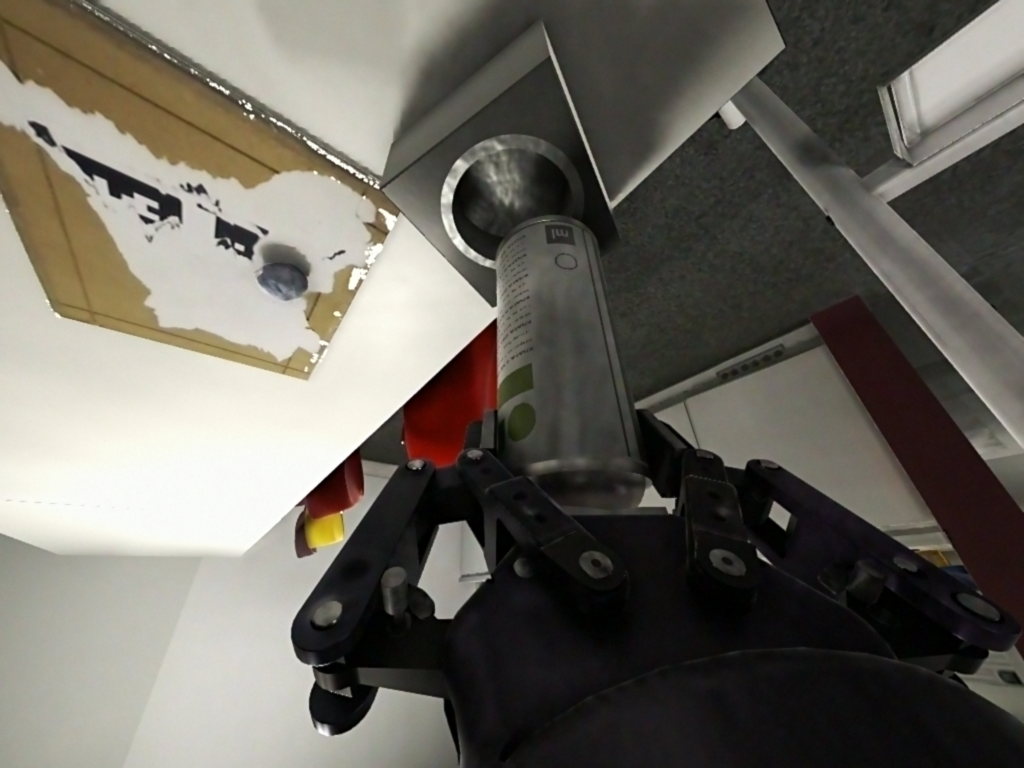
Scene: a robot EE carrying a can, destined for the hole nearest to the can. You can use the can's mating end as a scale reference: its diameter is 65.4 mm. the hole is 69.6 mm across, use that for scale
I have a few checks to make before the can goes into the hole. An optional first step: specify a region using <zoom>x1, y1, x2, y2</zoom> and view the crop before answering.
<zoom>220, 40, 810, 630</zoom>
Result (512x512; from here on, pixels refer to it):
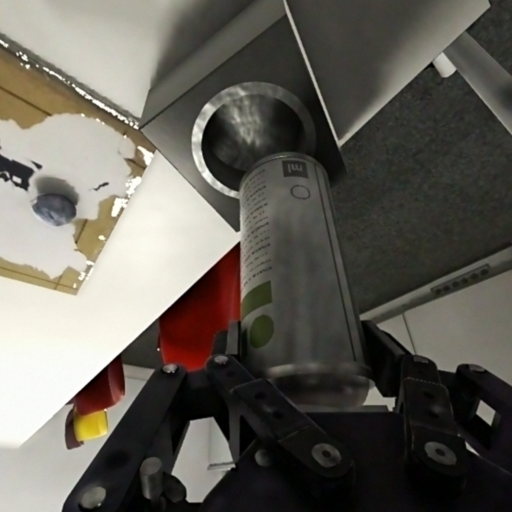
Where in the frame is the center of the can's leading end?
(283, 193)
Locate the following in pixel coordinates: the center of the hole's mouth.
(254, 151)
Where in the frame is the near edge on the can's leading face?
(281, 152)
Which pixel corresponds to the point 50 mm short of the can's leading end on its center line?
(289, 246)
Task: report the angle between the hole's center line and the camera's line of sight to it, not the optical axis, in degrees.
33°
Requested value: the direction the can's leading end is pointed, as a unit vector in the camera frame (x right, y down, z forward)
[-0.03, -0.86, 0.51]
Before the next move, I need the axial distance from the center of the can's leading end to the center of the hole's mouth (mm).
9.1 mm
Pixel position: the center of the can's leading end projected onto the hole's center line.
(254, 159)
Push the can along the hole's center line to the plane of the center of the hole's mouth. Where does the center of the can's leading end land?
(282, 185)
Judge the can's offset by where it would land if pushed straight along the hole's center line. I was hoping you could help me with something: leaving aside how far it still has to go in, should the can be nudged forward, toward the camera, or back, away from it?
forward
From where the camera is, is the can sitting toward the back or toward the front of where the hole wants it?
back
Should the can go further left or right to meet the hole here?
left
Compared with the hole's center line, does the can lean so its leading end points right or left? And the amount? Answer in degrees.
right, 1°
